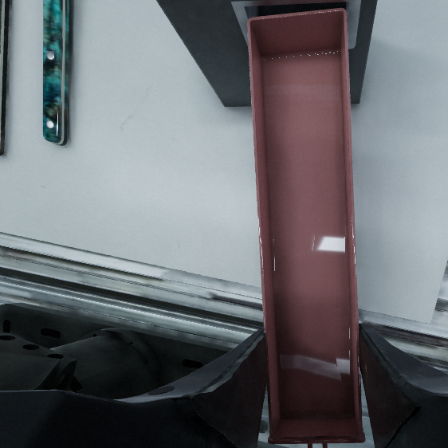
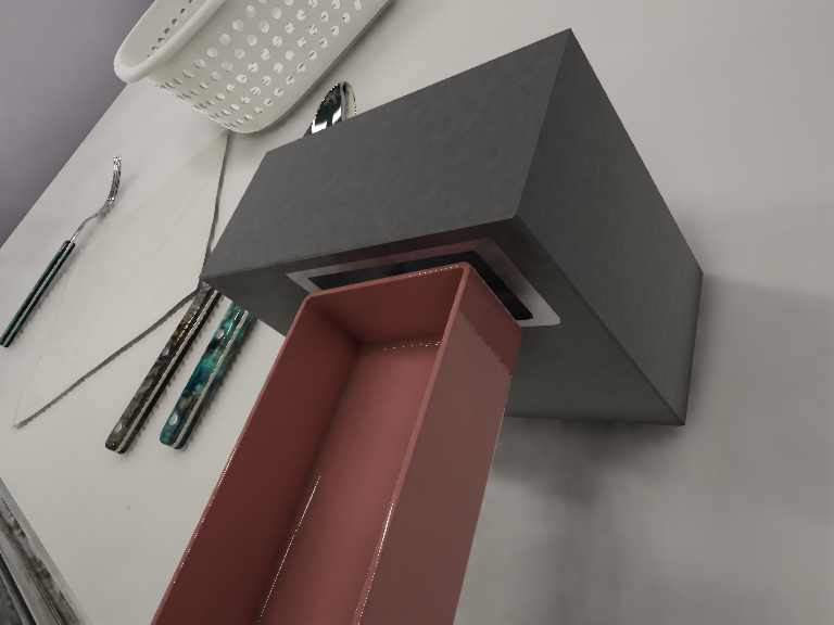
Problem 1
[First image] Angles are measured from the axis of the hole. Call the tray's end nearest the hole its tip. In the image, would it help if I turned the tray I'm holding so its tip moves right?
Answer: Yes
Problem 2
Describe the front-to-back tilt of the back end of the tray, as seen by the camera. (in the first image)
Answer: Leaning toward the camera
